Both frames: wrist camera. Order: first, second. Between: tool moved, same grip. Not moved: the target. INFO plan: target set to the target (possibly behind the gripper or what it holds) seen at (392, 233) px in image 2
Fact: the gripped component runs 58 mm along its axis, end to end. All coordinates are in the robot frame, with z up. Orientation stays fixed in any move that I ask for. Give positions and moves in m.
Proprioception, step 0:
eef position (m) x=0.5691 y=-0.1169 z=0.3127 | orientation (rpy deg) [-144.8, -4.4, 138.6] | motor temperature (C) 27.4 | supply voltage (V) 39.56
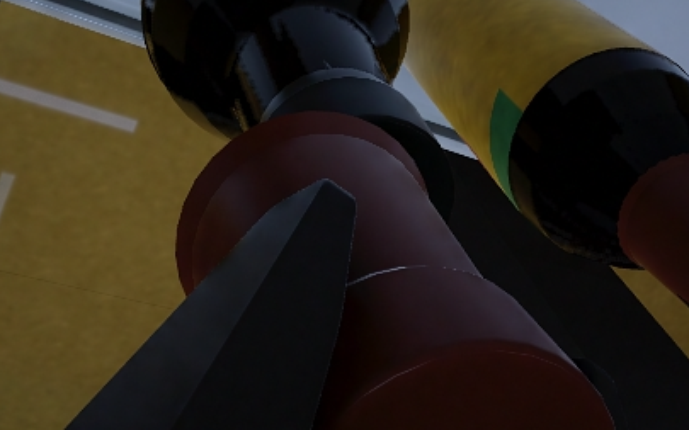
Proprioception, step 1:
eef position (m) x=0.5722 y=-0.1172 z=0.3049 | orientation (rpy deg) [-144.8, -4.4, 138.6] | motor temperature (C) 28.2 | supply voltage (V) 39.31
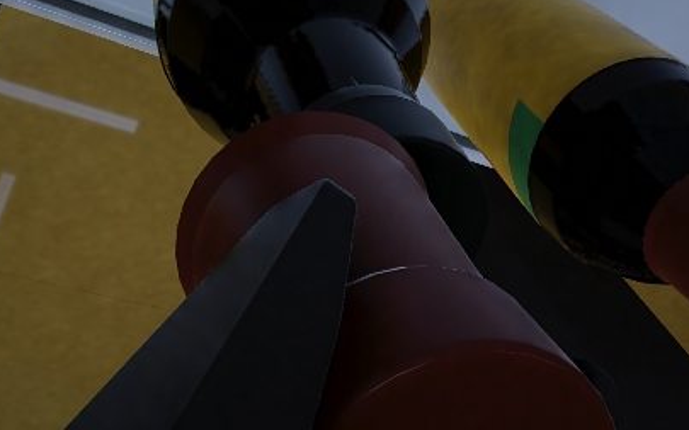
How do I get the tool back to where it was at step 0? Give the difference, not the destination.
x=-0.0031 y=0.0003 z=0.0078
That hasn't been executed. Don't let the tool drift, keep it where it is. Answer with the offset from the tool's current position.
x=0.0000 y=0.0000 z=0.0000
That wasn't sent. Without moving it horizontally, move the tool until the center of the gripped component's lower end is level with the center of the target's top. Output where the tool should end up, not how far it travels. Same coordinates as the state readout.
x=0.5722 y=-0.1172 z=0.2978
